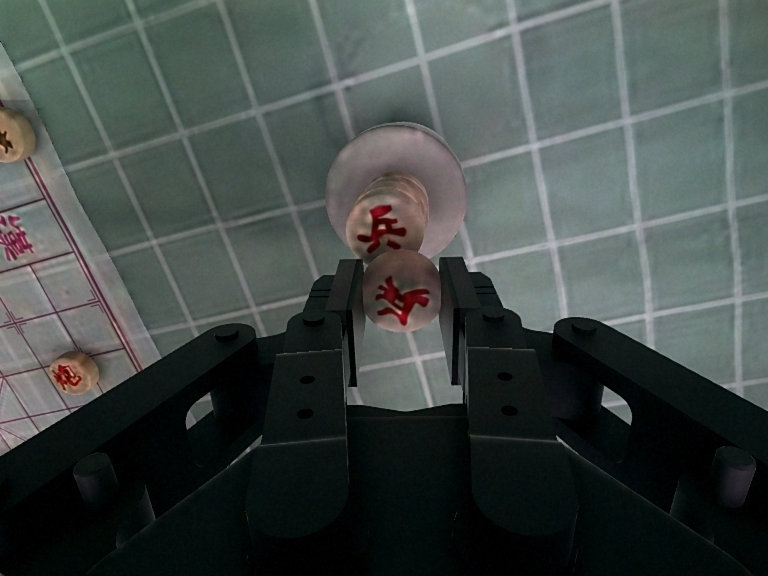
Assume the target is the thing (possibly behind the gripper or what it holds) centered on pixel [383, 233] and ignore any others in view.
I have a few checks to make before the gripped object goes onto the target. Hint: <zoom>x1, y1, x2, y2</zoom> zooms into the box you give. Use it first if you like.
<zoom>270, 130, 520, 380</zoom>
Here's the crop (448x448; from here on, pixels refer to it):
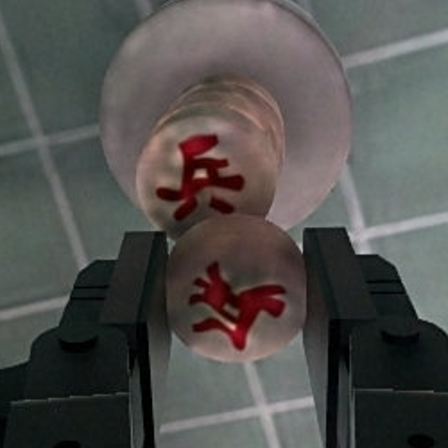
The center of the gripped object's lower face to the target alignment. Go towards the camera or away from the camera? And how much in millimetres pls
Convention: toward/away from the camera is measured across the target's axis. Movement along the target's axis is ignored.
13 mm towards
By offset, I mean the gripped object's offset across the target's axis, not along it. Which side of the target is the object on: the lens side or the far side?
the far side
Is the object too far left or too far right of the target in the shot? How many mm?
Right, 10 mm
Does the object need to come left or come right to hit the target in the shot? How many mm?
Left, 10 mm
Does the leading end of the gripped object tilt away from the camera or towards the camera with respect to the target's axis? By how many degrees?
5° towards
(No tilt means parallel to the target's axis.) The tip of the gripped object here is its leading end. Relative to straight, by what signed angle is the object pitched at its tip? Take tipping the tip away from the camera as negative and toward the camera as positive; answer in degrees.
+5°
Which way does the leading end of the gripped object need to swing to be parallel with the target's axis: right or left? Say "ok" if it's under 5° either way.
Right
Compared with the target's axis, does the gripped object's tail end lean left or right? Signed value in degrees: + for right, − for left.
7
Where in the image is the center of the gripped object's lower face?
(235, 275)
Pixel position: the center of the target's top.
(203, 185)
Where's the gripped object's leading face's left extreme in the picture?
(166, 259)
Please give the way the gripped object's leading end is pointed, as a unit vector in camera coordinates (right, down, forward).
[0.02, -0.49, 0.87]
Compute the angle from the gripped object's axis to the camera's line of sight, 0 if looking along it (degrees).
29
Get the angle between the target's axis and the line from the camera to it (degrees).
18
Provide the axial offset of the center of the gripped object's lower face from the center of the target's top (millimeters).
5
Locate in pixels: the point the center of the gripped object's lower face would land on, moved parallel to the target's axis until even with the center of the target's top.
(237, 264)
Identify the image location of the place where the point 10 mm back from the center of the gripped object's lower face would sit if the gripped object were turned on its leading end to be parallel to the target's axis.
(230, 298)
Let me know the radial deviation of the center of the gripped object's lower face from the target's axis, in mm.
16
